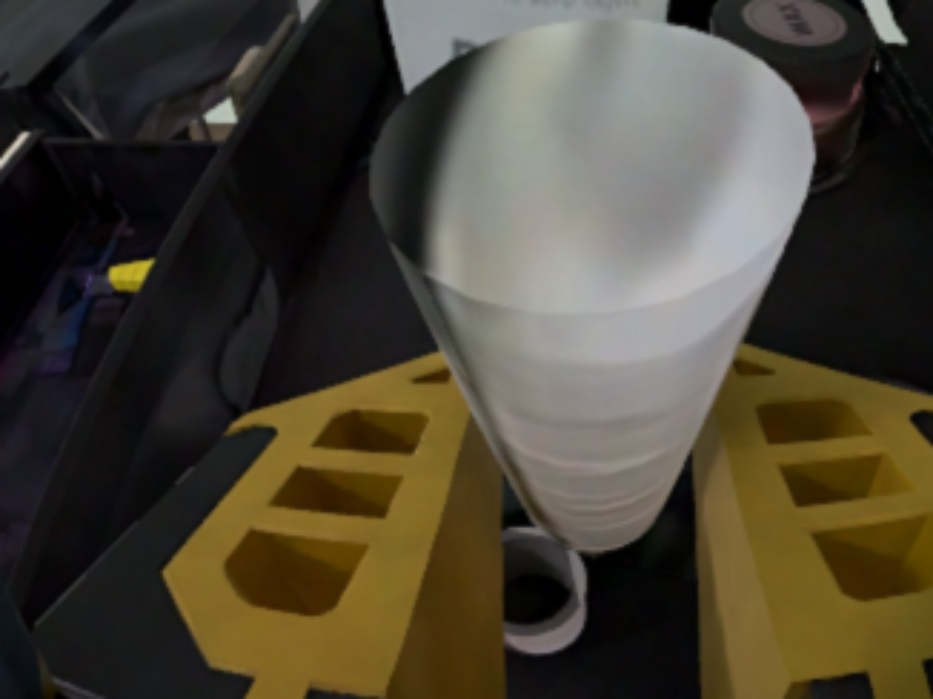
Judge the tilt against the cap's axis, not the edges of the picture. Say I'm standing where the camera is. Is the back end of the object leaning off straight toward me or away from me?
Toward
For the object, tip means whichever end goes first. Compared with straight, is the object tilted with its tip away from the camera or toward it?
It's tilted with its tip away from the camera.
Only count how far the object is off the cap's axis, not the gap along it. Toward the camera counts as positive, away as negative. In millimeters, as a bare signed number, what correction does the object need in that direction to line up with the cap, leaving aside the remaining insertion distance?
10.4
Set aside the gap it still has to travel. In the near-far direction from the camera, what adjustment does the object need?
Move it nearer the camera.
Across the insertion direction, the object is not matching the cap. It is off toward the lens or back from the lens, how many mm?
Back from the lens, 10.4 mm.
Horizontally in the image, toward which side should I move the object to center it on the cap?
The left.
